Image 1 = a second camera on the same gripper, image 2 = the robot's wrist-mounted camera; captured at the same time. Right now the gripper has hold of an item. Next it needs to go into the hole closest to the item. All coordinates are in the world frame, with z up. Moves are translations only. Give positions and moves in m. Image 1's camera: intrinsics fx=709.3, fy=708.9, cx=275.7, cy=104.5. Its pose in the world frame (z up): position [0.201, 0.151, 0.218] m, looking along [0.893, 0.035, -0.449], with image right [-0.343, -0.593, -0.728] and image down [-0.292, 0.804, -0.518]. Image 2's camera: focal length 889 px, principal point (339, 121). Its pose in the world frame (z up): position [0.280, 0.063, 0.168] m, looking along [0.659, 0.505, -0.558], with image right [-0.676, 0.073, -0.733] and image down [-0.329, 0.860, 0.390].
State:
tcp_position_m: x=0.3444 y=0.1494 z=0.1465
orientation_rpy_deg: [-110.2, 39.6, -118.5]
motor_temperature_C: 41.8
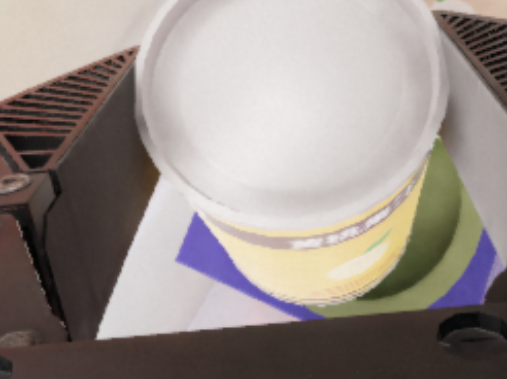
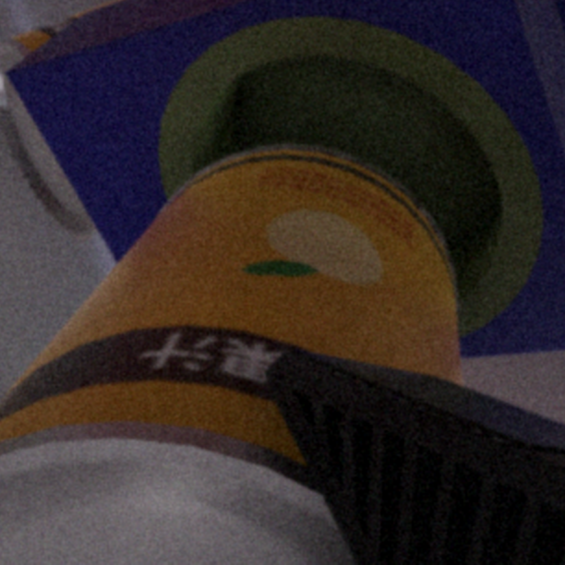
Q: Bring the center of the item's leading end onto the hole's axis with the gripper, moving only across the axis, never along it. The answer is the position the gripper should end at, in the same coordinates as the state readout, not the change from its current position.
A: x=0.3415 y=0.1398 z=0.1447

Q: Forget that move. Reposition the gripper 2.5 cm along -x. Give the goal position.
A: x=0.3194 y=0.1494 z=0.1465
